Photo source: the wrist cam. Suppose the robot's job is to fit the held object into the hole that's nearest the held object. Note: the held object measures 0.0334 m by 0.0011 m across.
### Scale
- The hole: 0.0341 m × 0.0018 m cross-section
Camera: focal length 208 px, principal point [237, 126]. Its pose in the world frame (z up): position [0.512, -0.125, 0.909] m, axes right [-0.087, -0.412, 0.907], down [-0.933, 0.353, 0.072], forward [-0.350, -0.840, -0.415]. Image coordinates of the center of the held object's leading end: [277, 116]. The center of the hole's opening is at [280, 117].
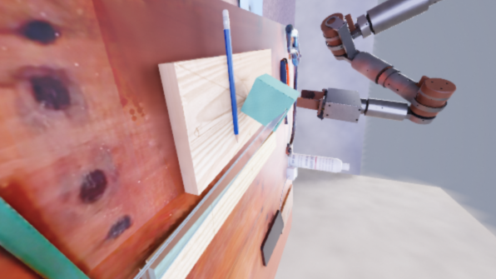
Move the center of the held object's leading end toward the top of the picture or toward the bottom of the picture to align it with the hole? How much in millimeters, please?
Down, 2.2 mm
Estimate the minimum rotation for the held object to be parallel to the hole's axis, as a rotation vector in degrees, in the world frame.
[0, 0, 1]
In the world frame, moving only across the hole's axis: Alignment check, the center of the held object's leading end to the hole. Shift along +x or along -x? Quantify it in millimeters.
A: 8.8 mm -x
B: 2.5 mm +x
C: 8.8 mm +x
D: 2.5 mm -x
D
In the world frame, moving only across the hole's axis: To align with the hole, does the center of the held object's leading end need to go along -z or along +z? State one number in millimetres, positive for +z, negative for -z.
+3.7
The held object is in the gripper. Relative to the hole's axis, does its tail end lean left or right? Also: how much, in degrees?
0 deg
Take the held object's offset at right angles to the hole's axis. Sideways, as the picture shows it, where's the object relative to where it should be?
Too far left
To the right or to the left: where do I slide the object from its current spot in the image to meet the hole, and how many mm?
To the right, 3.9 mm
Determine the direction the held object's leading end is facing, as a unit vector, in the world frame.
[-0.01, -1.00, 0.00]
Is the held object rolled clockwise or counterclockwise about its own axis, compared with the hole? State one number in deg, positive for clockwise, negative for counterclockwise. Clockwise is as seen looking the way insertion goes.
+22
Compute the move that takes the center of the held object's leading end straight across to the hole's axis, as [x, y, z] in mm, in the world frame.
[-2.5, 0.0, 3.7]
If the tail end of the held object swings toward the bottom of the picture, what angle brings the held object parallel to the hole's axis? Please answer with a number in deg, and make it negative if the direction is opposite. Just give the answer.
+1
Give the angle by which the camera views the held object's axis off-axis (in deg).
23 deg
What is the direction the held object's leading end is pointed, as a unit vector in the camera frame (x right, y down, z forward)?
[0.41, -0.34, 0.84]
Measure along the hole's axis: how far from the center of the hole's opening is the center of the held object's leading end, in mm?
Unclear from this far: roughly 0 to 16 mm. A closer look would settle it.
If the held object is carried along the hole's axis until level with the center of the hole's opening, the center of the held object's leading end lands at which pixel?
[278, 116]
